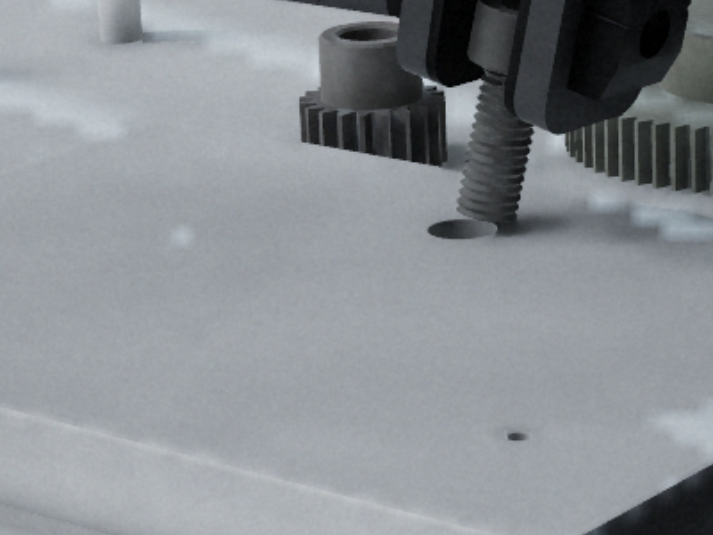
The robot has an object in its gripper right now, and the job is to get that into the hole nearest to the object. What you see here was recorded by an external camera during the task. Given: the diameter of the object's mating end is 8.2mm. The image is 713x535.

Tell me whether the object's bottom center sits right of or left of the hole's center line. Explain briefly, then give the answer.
Bottom at (485, 213), hole at (462, 228)
Gap along the axis ≈ 1.9 mm
Pushed straight in, it lands at (486, 227)
Its miss has a component of 23.7 px right
Scale that way ≈ 7.58 px/mm
Offset = 23.7 / 7.58 = 3.1 mm
Answer: right
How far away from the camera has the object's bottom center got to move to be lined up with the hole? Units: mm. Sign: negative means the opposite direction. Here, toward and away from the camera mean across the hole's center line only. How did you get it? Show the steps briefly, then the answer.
Bottom at (485, 213), hole at (462, 228)
Gap along the axis ≈ 1.9 mm
Pushed straight in, it lands at (486, 227)
Its miss has a component of 0.1 px towards the camera
Scale that way ≈ 2.21 px/mm
Offset = 0.1 / 2.21 = 0.0 mm
Answer: 0.0
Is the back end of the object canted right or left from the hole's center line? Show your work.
Bottom at (485, 213)
10 mm back along its center line: (500, 141)
If it were straight, that would be at (483, 140)
The difference has a component of 16.9 px right
At about 7.65 px/mm, that's 16.9 / 7.65 = 2.2 mm
Its back end leans asin(2.2 / 10) = 13° that way, so its bottom points left
Answer: right
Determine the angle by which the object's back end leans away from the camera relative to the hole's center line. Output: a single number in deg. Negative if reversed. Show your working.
If it were straight, the object would be seen about 73° from end-on
It's seen about 75° from end-on
Its back end leans 75 - 73 = 2° away from the camera, so its bottom points towards the camera
Answer: 2
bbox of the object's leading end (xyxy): [455, 203, 516, 223]
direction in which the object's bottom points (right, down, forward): [-0.19, 0.94, 0.29]
